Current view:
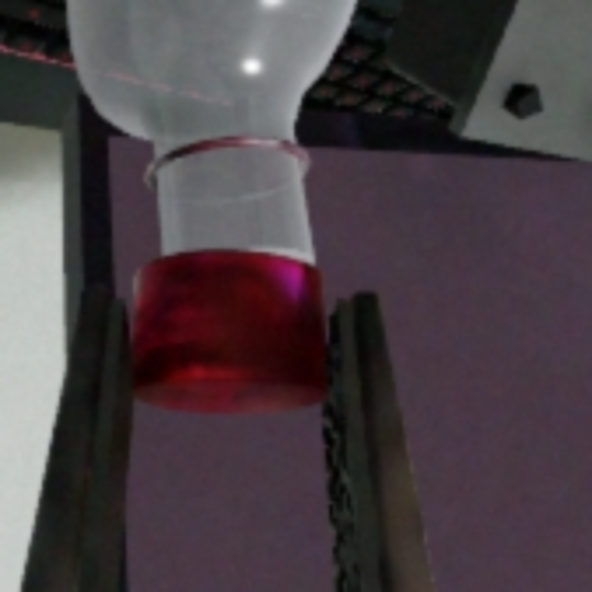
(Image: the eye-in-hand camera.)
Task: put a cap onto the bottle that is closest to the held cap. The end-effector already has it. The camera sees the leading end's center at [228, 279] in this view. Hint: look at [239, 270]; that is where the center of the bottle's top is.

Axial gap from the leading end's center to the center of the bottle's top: 2.6 mm
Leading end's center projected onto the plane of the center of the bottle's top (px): [226, 263]
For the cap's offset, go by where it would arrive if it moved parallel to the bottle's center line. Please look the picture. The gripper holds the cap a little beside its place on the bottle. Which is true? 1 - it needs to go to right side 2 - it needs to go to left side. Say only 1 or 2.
1
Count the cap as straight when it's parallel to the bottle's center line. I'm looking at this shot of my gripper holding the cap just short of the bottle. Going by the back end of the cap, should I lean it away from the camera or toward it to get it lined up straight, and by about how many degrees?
Away from the camera, 2°
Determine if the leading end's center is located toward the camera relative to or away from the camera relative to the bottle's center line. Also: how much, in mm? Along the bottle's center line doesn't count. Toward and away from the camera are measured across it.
Unclear from this view: somewhere between 13.0 mm toward and 3.0 mm toward. I'd look again from closer, or from another side.
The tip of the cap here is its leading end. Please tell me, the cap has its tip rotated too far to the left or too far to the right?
Too far to the right.
